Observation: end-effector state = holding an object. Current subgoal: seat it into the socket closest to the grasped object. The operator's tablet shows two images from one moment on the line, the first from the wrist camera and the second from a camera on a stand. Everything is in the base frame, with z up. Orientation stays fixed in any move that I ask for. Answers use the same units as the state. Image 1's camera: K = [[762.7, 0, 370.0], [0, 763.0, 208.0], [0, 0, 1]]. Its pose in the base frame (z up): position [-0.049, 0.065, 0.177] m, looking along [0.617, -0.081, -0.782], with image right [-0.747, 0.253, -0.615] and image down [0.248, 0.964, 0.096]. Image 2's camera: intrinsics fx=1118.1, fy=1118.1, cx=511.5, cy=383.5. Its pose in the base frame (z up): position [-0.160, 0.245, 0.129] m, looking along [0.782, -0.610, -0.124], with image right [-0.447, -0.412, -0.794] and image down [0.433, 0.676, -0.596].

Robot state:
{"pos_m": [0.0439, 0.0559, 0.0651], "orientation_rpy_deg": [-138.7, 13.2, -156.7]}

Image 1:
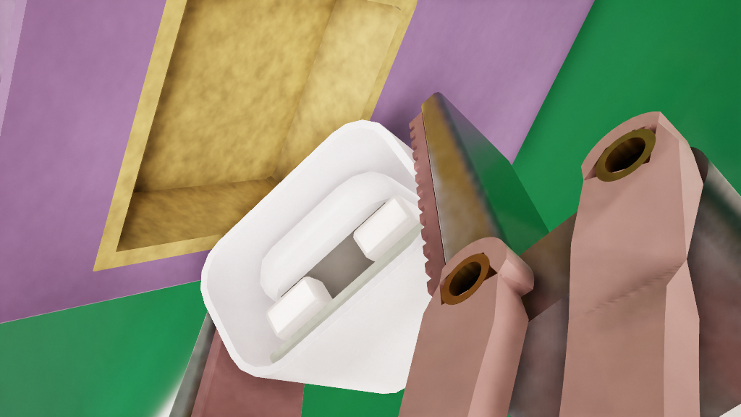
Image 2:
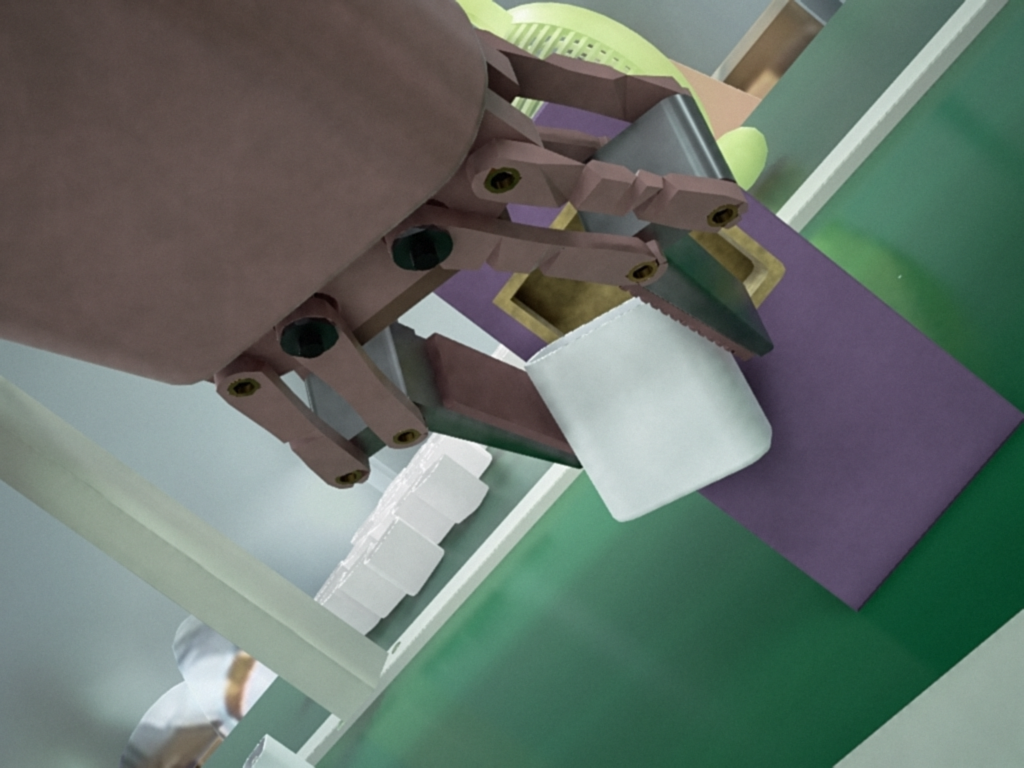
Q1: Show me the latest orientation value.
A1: [-138.7, 13.2, -156.7]

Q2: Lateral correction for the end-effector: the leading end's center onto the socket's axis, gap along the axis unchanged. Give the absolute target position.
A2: [0.0313, 0.0438, 0.0829]
